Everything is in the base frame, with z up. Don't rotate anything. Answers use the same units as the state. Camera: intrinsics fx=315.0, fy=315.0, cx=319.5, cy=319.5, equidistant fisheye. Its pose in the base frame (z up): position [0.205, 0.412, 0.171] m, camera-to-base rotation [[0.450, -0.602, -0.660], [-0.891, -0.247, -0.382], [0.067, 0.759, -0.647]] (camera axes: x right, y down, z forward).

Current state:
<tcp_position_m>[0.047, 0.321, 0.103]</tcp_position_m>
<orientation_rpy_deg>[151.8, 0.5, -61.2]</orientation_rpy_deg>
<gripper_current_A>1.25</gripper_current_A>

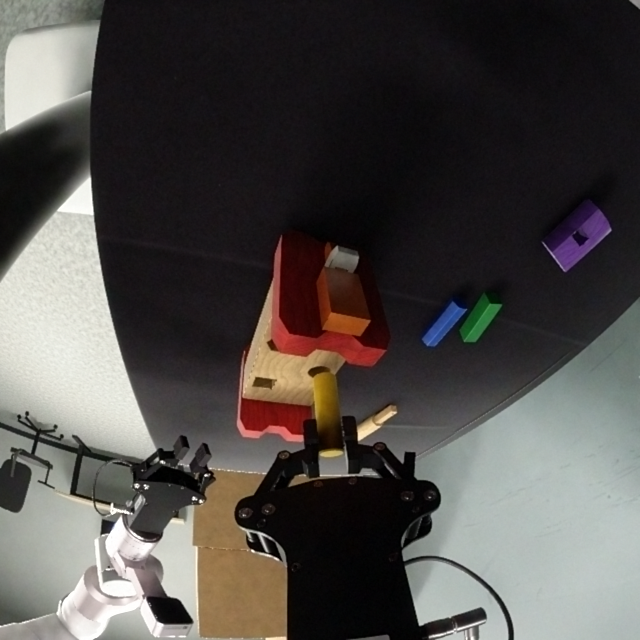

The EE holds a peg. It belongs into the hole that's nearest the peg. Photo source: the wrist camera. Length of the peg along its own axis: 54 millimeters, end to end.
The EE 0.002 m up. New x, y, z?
[0.047, 0.321, 0.105]

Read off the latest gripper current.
1.25 A
